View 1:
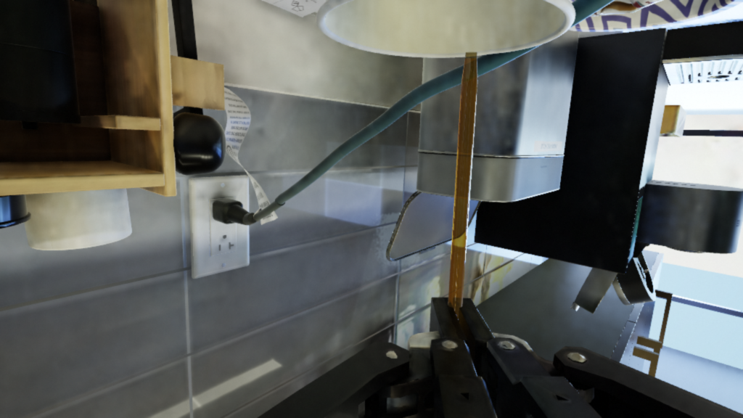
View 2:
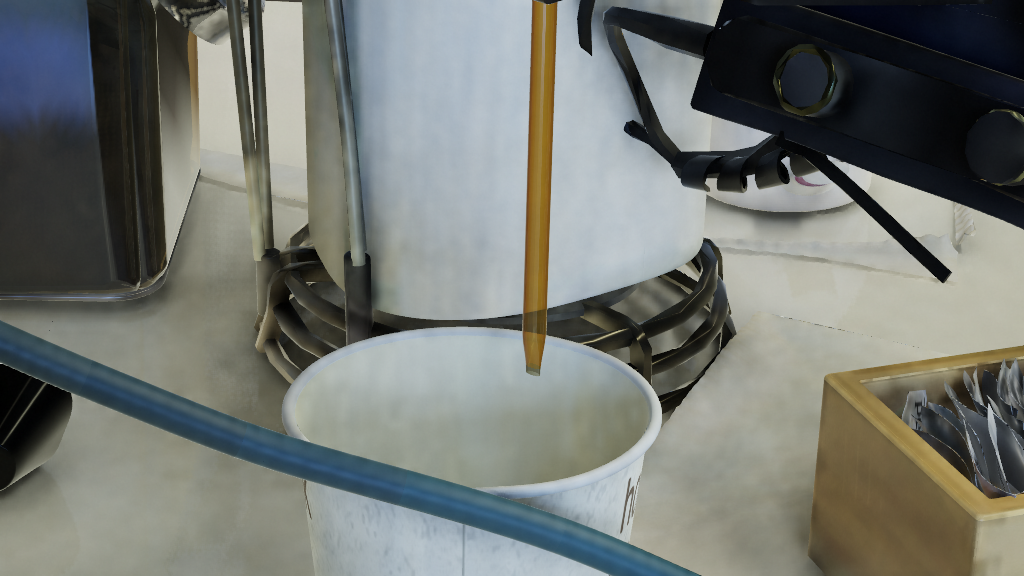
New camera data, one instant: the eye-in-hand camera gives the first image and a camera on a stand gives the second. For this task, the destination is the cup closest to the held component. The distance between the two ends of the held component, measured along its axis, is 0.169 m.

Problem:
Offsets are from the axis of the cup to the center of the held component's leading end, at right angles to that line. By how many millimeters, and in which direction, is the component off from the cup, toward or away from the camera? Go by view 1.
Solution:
7.3 mm toward the camera
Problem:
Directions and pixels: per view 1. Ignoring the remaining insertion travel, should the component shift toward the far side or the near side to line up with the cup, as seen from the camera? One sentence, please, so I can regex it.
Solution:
It should shift toward the far side.
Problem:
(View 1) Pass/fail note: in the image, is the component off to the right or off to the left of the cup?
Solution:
Off to the right
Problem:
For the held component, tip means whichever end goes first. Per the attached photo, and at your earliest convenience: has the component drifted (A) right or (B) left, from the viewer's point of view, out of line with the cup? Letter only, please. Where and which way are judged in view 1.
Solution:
A
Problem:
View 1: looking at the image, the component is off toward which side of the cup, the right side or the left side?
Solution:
the right side
